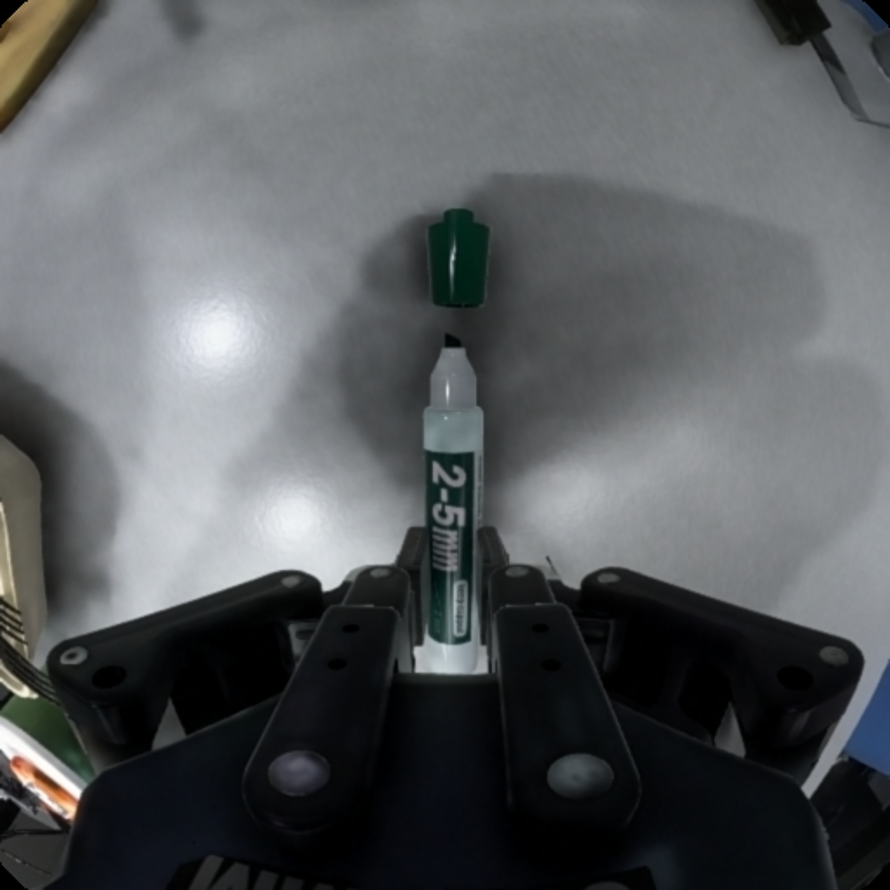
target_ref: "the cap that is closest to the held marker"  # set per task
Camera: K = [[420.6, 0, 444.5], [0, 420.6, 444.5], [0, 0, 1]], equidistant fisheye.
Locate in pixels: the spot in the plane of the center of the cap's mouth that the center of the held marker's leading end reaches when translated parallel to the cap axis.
[450, 305]
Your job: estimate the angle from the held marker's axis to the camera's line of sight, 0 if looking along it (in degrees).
85
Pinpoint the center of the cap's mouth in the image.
[458, 305]
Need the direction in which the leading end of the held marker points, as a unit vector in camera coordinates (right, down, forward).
[-0.01, -0.98, -0.18]
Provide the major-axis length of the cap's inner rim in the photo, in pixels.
47
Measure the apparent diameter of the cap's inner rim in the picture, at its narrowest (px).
3
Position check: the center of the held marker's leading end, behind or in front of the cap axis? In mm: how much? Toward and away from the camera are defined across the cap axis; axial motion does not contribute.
Can't tell exactly from this view: probably between 11 mm in front and 16 mm behind. A closer look or another angle would help.
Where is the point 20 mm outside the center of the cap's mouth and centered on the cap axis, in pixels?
[457, 374]
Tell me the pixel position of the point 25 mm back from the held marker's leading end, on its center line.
[450, 418]
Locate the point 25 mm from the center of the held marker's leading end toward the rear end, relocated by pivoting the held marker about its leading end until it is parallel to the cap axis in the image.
[449, 417]
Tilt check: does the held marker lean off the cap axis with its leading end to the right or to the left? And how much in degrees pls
1° left
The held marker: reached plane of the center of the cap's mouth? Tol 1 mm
no
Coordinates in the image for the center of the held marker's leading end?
[449, 332]
